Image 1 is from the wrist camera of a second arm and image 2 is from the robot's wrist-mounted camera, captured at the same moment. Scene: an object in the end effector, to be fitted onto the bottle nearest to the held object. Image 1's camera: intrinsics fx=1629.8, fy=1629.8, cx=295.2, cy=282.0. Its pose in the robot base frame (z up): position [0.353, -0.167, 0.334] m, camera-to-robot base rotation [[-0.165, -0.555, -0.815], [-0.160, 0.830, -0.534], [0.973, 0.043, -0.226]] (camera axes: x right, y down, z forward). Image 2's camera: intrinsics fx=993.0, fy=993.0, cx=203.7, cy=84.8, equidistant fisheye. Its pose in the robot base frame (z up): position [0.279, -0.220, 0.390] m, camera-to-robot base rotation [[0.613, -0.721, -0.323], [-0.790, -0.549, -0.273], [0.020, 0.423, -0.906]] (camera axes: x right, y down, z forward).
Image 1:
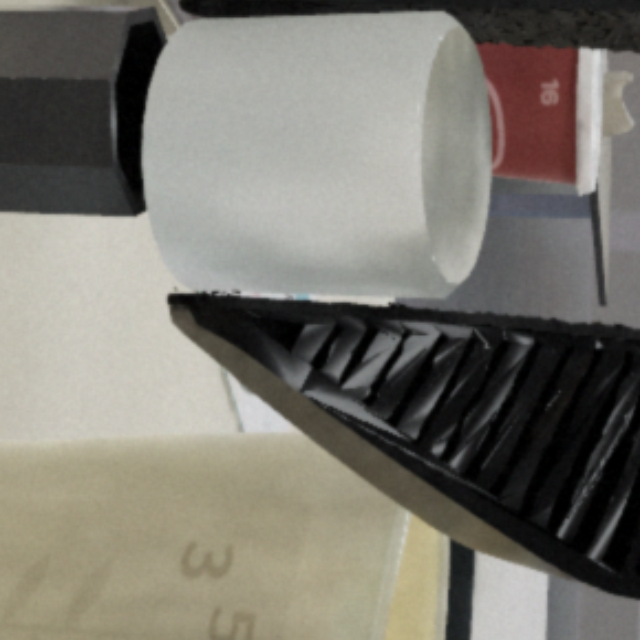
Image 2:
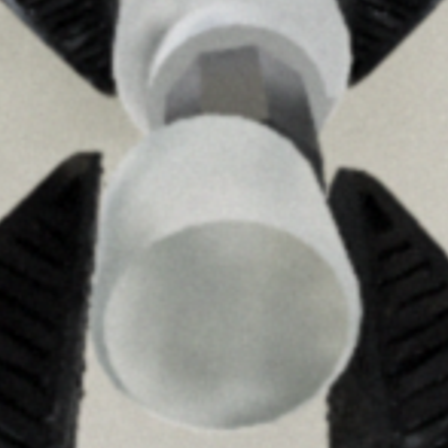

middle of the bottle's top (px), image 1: (145, 111)
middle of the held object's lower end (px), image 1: (203, 156)
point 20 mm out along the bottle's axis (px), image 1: (339, 114)
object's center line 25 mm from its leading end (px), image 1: (444, 156)
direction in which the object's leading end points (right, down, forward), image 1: [-0.93, -0.03, 0.37]
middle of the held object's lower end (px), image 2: (213, 220)
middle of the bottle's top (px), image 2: (246, 193)
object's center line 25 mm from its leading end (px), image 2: (226, 324)
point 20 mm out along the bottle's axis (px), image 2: (256, 287)
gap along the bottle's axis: 6 mm
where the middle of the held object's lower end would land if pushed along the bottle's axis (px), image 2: (211, 193)
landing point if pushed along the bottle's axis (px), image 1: (143, 154)
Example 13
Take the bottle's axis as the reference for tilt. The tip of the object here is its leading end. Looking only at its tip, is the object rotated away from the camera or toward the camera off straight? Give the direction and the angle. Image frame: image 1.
Away from the camera, 8°
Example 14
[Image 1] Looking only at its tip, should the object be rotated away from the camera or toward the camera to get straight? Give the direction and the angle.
Toward the camera, 8°
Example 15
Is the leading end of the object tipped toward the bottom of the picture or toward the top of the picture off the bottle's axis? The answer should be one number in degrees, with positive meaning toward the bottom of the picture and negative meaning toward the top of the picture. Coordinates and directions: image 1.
+1
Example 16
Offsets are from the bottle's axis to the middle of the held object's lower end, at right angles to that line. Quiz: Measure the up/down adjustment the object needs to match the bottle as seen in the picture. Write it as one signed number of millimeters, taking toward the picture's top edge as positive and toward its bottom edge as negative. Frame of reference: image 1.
+4 mm
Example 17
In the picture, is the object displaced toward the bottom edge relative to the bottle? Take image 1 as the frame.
Yes
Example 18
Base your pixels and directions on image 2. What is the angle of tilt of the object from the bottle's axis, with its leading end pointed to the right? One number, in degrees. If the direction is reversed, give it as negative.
-2
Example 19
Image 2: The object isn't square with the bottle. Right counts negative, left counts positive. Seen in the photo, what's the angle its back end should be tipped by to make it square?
2°
